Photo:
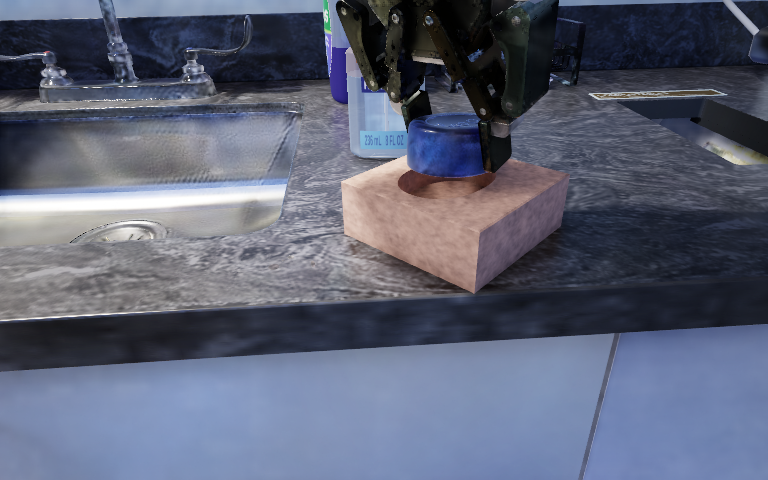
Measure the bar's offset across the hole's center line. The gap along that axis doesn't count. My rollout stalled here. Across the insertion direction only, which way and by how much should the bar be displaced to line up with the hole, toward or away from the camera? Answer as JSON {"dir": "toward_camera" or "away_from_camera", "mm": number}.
{"dir": "away_from_camera", "mm": 3.5}

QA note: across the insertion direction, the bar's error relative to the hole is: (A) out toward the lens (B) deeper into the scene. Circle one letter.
A

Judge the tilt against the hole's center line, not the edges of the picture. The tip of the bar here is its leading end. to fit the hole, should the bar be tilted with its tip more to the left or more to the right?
right

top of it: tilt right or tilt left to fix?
left

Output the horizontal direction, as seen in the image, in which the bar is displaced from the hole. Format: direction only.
right

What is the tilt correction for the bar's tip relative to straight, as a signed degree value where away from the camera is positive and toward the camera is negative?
+5.6°

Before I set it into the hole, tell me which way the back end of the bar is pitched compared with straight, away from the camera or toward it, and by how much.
Away from the camera by 5.6°
